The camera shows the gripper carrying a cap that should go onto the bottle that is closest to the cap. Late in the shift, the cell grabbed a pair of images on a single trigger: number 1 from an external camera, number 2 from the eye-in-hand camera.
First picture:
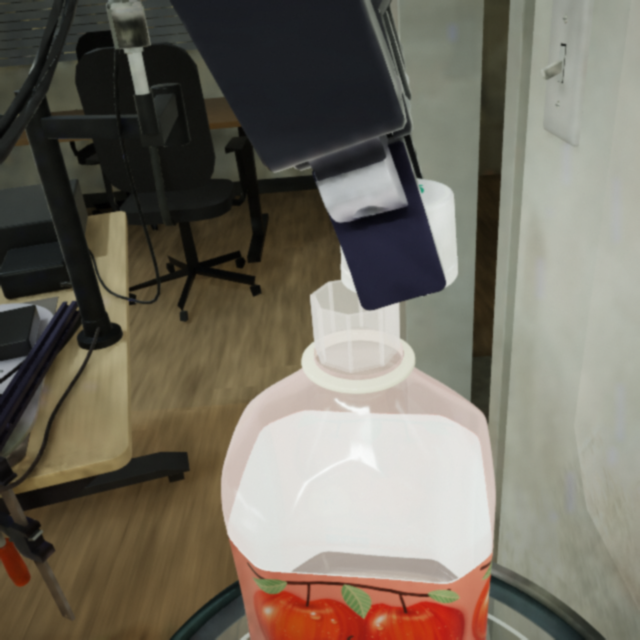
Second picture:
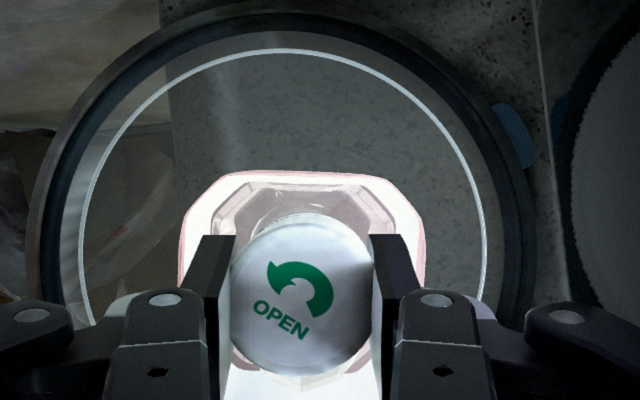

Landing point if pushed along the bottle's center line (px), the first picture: [399, 294]
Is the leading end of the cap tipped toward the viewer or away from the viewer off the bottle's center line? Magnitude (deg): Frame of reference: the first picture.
Toward, 1°
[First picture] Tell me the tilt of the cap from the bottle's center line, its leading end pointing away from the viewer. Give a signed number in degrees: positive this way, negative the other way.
-1
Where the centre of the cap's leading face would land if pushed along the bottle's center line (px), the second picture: [304, 282]
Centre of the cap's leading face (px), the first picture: [398, 275]
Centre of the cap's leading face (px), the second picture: [304, 284]
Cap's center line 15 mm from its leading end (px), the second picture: [304, 295]
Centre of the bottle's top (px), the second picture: [304, 337]
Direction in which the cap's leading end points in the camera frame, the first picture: [0.11, 0.88, 0.46]
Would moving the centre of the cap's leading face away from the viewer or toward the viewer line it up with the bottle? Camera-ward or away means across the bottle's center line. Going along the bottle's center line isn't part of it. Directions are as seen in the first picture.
Away
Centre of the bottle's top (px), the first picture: [353, 295]
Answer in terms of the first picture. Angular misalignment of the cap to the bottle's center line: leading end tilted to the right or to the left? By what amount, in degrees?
Right, 2°
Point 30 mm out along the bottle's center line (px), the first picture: [347, 192]
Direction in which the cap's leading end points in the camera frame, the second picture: [-0.02, -0.03, 1.00]
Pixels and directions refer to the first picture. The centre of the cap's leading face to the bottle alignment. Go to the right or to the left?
Left
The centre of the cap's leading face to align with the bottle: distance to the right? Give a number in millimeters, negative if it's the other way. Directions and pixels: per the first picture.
-12.7
